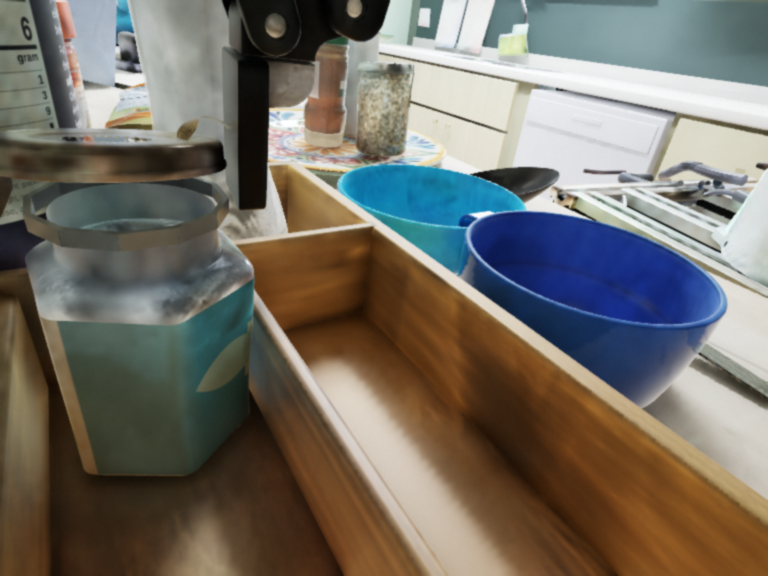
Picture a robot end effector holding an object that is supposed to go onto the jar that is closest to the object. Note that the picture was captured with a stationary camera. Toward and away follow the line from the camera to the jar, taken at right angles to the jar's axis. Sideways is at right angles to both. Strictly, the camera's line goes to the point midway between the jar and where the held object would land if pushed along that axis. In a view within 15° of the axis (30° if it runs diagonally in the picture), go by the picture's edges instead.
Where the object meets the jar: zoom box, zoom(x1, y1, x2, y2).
zoom(0, 0, 360, 360)
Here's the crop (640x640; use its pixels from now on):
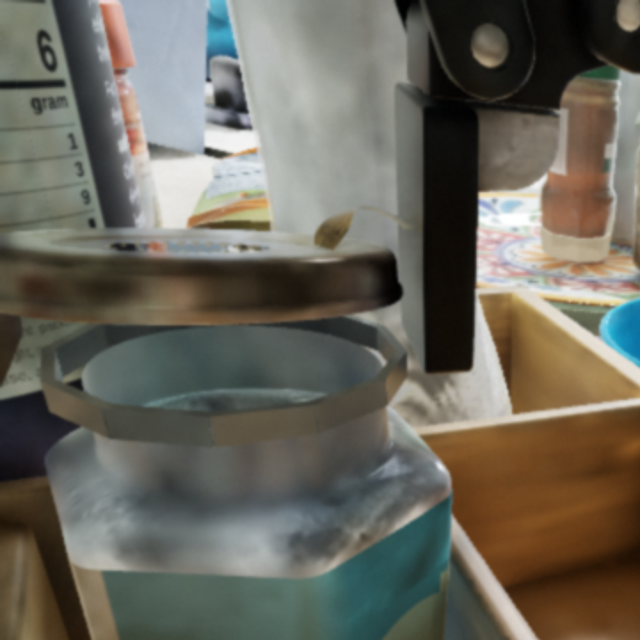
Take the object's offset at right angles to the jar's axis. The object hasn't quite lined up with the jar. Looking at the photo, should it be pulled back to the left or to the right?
It should be pulled back to the right.
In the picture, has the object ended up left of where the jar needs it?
Yes
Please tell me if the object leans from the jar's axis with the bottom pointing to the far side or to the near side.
near side
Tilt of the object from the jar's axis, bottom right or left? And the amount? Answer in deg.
1° left
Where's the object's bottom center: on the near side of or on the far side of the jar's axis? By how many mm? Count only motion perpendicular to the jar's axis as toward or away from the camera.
4.9 mm to the far side
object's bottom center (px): [209, 295]
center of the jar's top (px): [236, 349]
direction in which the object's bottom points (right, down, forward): [-0.06, 0.93, 0.37]
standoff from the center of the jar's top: 6.1 mm
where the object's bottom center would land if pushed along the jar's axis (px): [217, 338]
